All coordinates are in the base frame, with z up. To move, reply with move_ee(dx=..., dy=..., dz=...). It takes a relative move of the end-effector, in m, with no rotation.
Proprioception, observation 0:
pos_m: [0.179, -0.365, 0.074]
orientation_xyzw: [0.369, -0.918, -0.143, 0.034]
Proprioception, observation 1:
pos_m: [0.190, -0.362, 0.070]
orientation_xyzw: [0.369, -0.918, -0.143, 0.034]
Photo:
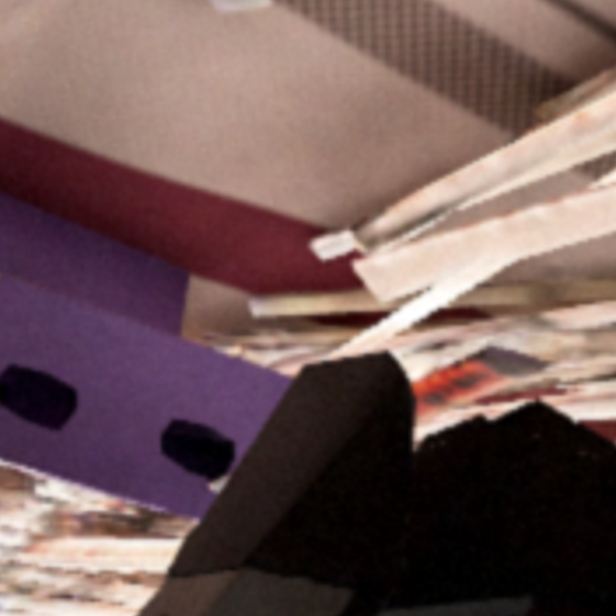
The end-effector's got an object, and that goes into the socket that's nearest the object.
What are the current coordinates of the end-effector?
[0.190, -0.362, 0.070]
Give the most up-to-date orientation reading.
[0.369, -0.918, -0.143, 0.034]
